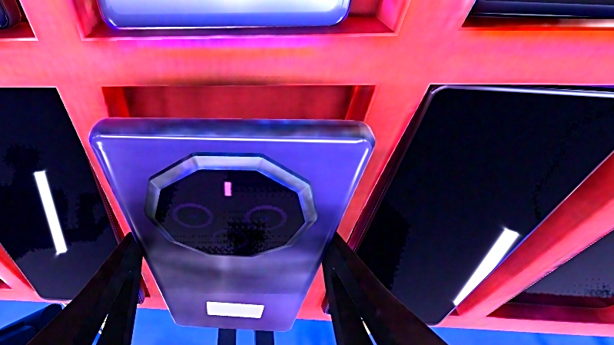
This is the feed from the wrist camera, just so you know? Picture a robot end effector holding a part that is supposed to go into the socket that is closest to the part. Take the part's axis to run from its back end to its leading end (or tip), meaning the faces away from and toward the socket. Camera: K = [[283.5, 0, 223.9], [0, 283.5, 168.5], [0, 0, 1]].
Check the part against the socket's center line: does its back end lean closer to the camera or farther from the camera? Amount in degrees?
farther, 4°
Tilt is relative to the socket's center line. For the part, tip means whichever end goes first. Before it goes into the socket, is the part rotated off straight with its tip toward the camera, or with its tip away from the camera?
It's rotated with its tip toward the camera.
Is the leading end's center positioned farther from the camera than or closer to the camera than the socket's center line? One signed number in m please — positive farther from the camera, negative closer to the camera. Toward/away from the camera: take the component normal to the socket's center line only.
-0.0023
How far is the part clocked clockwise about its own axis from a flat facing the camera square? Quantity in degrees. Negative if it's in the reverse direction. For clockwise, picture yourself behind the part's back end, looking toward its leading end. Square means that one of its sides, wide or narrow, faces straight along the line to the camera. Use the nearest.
-2
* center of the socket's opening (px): [234, 234]
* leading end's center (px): [231, 259]
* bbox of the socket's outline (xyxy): [98, 83, 376, 306]
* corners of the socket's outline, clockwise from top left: [98, 83], [376, 84], [298, 306], [171, 299]
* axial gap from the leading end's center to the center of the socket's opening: 0.0159 m
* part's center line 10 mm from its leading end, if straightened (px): [230, 278]
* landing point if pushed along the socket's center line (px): [232, 231]
